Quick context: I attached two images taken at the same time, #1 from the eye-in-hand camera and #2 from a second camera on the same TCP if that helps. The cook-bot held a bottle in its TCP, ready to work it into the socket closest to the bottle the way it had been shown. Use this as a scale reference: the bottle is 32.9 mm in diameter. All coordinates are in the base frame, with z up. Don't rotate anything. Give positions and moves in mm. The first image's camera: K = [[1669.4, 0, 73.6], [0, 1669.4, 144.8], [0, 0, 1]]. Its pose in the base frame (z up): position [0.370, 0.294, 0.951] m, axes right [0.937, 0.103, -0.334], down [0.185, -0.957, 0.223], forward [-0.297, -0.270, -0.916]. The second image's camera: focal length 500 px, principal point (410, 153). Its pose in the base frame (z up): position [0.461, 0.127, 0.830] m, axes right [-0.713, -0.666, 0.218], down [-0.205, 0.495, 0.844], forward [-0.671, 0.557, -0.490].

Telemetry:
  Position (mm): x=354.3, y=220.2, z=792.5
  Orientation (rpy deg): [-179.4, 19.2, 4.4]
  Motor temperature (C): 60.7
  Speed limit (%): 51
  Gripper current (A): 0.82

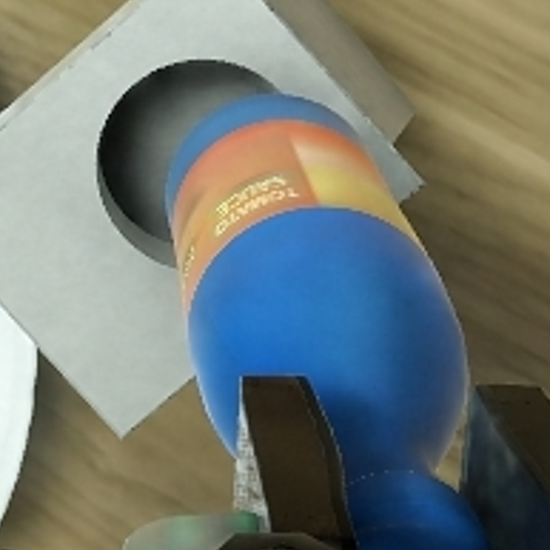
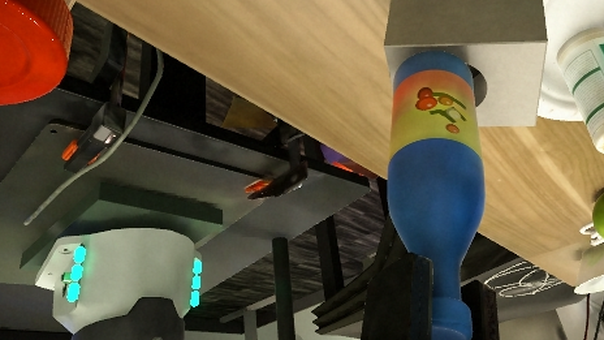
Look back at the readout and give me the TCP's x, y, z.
x=354.3, y=220.2, z=792.5
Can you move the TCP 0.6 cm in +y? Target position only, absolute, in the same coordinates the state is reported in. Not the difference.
x=354.3, y=226.2, z=792.5
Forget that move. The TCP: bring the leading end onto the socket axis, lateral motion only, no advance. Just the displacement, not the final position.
x=-10.1, y=2.1, z=2.8
